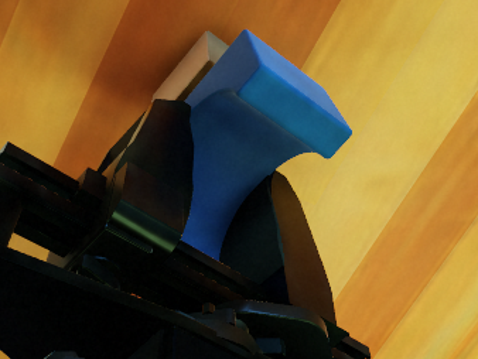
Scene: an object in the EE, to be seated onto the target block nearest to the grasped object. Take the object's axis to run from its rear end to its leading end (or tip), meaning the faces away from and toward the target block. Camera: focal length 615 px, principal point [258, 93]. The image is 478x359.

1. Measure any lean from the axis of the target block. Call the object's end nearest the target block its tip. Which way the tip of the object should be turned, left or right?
It should be turned to the right.

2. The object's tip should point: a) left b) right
b

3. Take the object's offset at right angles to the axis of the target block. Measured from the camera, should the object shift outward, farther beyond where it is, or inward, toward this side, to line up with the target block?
Inward

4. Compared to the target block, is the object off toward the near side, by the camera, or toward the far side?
Toward the far side, 2.1 mm.

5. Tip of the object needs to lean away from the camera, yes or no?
Yes
